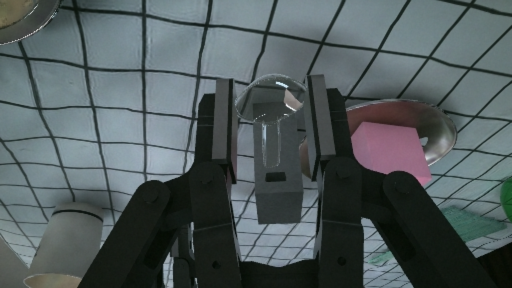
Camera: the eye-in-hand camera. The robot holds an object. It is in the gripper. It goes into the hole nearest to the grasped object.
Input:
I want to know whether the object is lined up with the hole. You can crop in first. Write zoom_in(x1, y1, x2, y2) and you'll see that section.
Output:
zoom_in(230, 120, 330, 220)
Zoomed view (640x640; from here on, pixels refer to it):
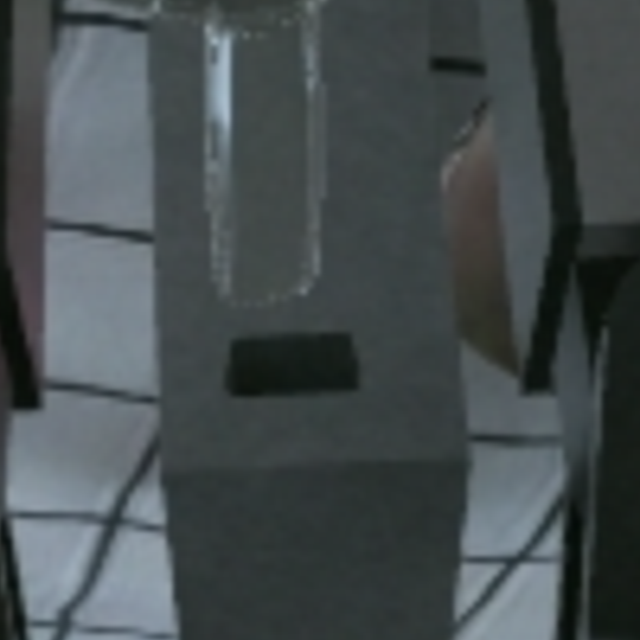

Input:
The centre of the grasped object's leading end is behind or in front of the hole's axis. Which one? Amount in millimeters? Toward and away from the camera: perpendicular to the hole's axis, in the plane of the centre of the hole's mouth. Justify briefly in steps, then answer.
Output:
Leading end at (265, 291), hole at (292, 364)
Gap along the axis ≈ 5.5 mm
Pushed straight in, it lands at (266, 317)
Its miss has a component of 47.0 px away from the viewer
Scale that way ≈ 8.12 px/mm
Offset = 47.0 / 8.12 = 5.8 mm
=> 5.8 mm behind

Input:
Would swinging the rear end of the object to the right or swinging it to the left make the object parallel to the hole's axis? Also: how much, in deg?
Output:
0°

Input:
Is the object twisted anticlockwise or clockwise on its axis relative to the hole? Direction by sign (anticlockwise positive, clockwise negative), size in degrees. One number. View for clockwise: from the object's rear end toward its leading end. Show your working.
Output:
Across its leading end, its midline runs from (231, 297) to (300, 285)
Matched to the hole, that would run from (230, 293) to (300, 290)
So it's rolled about 8° anticlockwise
=> 8

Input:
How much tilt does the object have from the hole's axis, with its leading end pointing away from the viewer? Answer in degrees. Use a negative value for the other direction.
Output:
15

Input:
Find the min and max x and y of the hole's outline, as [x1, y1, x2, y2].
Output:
[225, 333, 360, 397]

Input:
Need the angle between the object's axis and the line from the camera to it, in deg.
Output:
16

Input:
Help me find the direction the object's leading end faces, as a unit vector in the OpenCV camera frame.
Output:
[0.04, 0.32, 0.95]

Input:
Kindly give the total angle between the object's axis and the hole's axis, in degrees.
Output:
15
